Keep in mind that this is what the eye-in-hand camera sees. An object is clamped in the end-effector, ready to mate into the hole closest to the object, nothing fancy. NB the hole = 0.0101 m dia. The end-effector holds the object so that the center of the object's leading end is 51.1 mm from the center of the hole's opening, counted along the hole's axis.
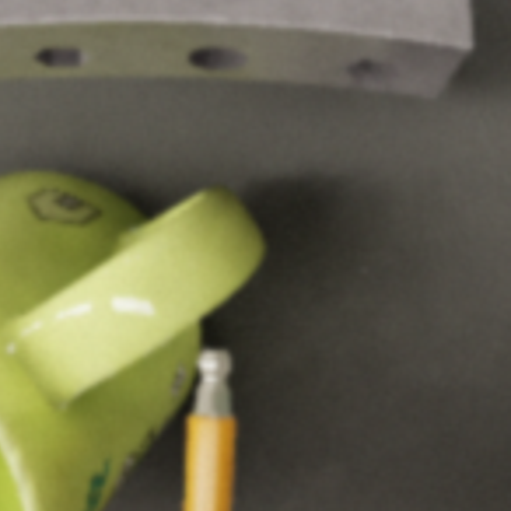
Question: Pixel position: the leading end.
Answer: (214, 349)
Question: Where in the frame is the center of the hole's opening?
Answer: (218, 59)
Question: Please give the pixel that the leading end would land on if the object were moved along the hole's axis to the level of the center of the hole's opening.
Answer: (217, 62)
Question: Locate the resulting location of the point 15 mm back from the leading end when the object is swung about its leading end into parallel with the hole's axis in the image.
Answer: (211, 440)
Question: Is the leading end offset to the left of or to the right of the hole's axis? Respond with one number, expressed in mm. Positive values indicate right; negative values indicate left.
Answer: -0.1
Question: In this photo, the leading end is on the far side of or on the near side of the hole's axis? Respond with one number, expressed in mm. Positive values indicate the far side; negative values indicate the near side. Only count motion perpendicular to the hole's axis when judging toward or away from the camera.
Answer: 1.5
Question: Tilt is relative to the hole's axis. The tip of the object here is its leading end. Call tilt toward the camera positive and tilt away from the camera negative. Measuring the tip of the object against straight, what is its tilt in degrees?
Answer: +6°
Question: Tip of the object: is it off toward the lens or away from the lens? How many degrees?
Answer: Toward the lens, 6°
